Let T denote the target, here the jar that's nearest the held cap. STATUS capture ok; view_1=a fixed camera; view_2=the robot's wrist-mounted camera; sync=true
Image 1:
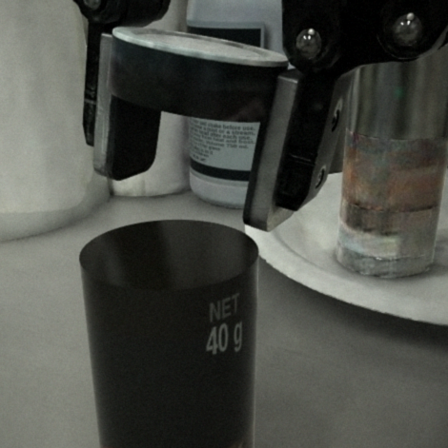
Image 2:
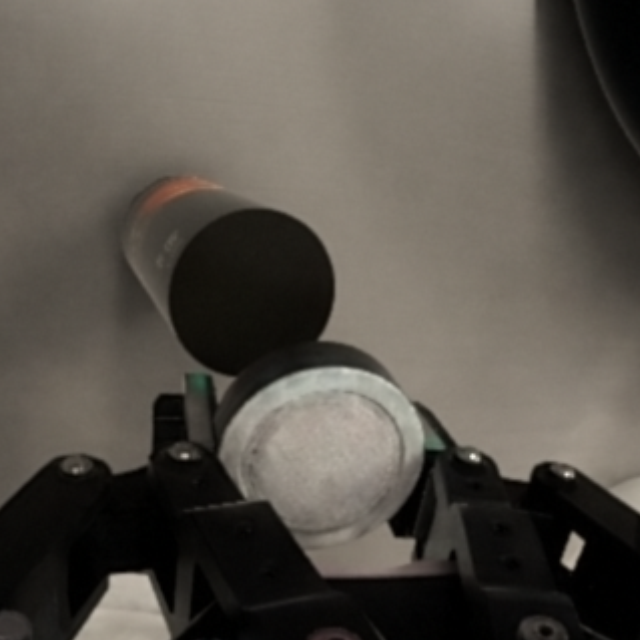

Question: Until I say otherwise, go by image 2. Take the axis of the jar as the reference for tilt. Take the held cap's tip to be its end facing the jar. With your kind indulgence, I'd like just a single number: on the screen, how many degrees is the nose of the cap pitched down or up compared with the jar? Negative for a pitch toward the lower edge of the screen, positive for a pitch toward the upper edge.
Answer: +4.8°

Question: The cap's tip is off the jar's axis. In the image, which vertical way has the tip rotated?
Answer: Up

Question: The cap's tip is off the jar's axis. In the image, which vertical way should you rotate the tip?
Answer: Down

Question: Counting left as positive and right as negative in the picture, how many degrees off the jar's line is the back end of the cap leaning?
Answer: 9.2°

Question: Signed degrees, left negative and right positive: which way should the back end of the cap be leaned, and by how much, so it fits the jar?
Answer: +9.2°

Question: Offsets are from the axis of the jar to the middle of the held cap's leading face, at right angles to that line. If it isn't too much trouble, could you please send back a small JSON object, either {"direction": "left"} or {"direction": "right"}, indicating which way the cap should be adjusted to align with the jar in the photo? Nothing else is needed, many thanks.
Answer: {"direction": "left"}

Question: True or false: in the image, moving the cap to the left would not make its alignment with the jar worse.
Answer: True

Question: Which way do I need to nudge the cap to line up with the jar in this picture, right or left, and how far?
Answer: Left, 4.2 mm

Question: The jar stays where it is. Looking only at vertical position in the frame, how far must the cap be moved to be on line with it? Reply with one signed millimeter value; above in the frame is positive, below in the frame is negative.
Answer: +21.1 mm
